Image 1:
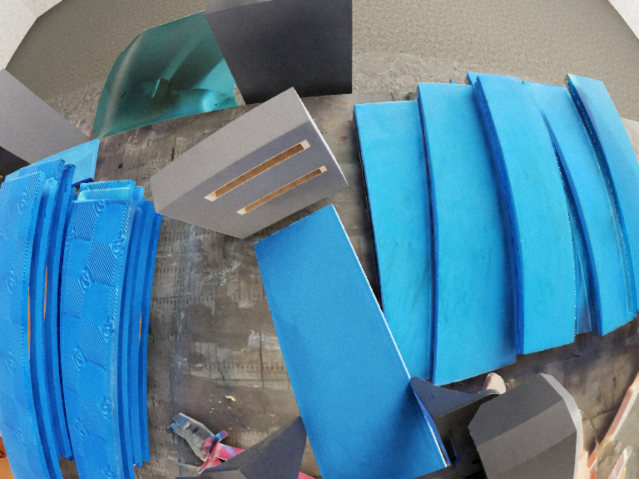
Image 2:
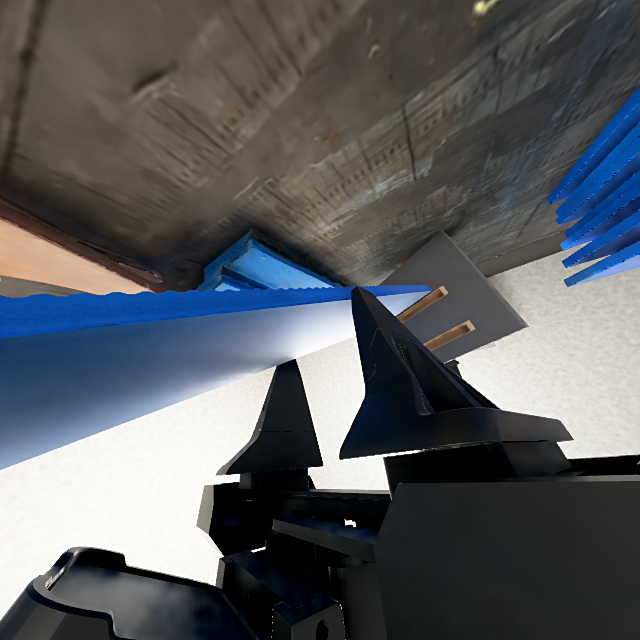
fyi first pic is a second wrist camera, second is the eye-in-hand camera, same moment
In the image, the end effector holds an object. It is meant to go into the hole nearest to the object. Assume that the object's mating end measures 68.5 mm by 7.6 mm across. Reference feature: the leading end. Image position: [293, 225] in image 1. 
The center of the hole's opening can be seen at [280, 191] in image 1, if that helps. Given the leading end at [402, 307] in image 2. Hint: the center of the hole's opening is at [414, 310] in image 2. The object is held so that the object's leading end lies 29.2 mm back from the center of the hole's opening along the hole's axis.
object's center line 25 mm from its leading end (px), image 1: [303, 254]
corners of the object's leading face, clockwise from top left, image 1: [253, 242], [331, 203], [334, 207], [258, 244]
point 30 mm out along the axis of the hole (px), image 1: [294, 224]
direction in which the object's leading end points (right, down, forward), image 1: [-0.32, -0.85, 0.41]
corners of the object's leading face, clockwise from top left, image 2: [377, 320], [427, 284], [432, 290], [381, 326]
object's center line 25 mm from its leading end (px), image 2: [392, 309]
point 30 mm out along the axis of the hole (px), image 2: [401, 309]
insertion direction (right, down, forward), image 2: [0.75, 0.01, 0.66]
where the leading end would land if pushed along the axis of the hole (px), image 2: [414, 308]
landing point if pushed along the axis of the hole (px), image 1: [280, 192]

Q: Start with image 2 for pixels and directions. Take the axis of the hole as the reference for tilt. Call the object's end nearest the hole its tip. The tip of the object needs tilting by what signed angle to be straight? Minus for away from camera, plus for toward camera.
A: +7.1°

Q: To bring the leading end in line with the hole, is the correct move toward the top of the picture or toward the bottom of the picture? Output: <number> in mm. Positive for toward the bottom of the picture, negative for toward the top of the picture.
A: 2.0

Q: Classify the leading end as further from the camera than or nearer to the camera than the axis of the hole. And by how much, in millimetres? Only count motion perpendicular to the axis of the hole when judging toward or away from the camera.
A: 0.3 mm further

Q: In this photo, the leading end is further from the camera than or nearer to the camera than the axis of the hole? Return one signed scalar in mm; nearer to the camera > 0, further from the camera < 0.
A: -0.3

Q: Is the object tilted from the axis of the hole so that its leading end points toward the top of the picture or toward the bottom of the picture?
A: up
